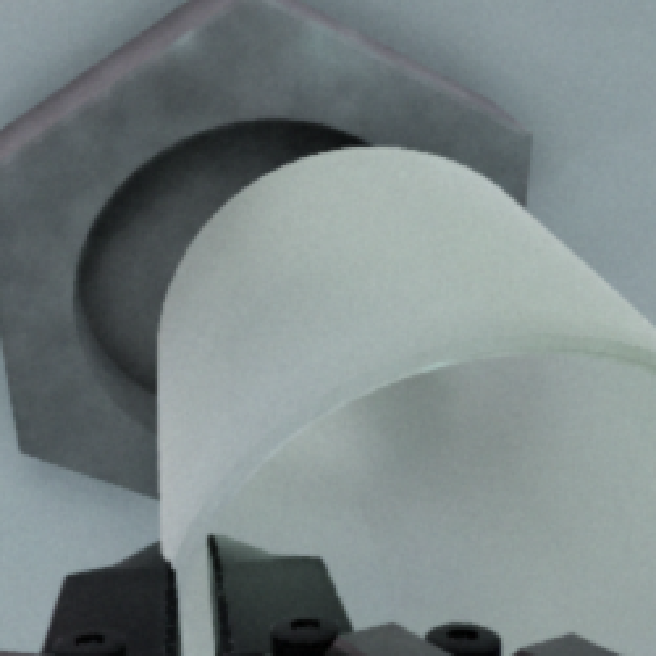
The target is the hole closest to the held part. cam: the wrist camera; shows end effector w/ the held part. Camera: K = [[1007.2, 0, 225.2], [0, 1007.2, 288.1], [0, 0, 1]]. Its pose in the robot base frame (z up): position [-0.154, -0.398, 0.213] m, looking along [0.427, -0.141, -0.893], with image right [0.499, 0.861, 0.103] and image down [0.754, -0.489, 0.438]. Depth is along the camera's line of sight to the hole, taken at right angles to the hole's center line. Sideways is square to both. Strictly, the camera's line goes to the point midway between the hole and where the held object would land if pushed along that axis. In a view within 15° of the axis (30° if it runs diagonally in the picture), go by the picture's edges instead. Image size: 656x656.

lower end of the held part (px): x=354, y=329
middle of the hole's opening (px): x=264, y=302
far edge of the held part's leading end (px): x=406, y=473
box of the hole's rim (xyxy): [74, 119, 447, 457]
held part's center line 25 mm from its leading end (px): x=385, y=398
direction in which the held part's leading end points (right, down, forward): [-0.10, -0.44, 0.89]
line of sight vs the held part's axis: 31.0 degrees
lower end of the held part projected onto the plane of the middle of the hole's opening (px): x=335, y=287
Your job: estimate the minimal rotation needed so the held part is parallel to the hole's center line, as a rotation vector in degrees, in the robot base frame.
[0, 0, 0]
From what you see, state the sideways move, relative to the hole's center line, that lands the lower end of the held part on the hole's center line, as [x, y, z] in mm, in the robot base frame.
[-5.2, -14.4, 0.0]
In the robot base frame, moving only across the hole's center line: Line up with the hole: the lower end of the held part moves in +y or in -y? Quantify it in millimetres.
-y, 14.4 mm
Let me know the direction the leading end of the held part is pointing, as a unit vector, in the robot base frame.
[0.01, 0.00, -1.00]
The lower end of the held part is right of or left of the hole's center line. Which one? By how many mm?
right, 15.0 mm
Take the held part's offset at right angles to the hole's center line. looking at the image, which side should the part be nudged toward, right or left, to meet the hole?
left
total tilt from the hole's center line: 0.4 degrees
